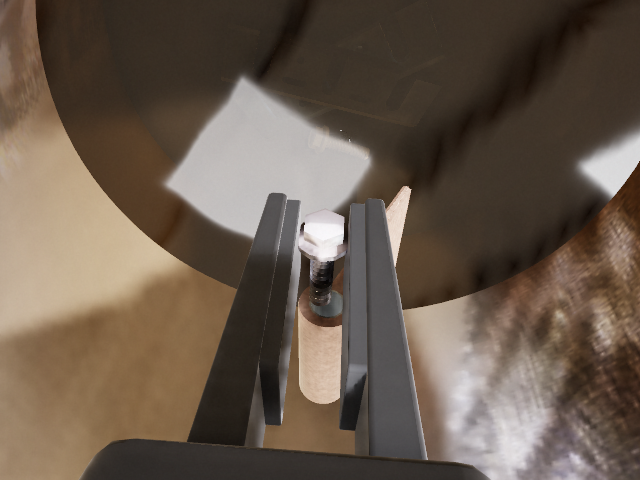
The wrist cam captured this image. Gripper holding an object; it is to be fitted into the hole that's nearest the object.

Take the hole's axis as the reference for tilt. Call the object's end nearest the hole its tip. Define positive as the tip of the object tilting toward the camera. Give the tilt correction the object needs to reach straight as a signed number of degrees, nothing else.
3
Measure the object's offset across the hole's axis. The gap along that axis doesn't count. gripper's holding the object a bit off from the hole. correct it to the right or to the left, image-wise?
to the right
